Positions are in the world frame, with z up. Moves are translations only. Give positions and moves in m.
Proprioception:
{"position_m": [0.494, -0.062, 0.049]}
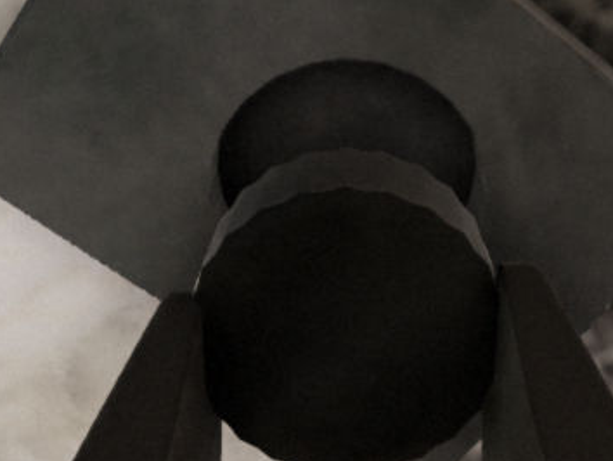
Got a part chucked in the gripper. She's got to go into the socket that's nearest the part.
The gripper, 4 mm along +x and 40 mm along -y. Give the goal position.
[0.498, -0.102, 0.049]
